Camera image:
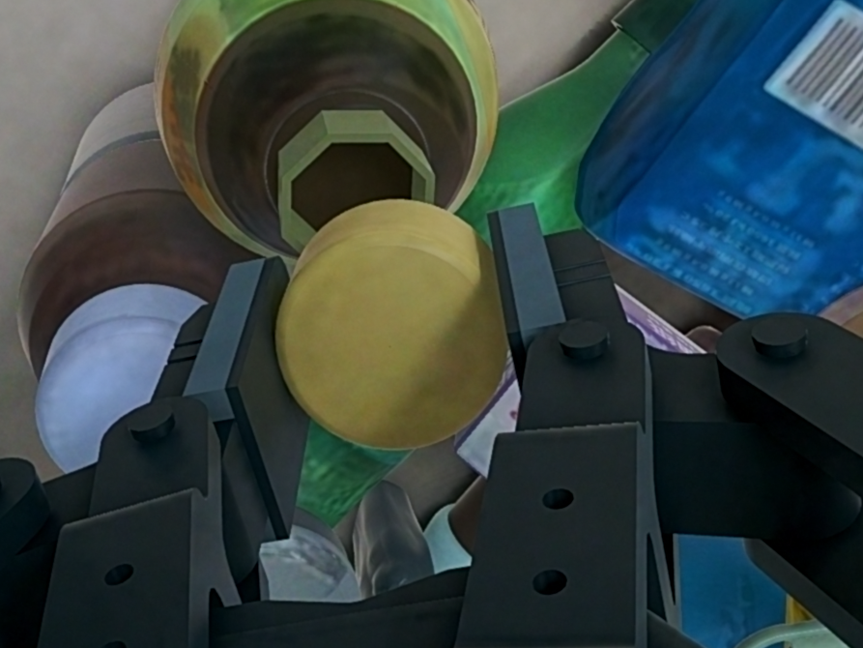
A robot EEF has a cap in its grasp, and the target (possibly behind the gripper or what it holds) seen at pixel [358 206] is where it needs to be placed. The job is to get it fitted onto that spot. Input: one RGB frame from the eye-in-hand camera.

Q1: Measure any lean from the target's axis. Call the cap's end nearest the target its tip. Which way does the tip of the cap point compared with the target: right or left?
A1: Right
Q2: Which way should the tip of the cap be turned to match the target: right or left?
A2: Left
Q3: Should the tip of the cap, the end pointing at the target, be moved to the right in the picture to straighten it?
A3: No
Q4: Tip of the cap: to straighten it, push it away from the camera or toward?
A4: Toward
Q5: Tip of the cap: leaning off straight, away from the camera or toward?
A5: Away
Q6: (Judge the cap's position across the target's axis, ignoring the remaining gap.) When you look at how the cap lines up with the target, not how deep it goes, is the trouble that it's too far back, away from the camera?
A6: Yes
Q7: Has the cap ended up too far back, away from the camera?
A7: Yes
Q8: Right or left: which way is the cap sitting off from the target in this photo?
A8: right
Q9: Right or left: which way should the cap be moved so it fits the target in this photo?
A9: left
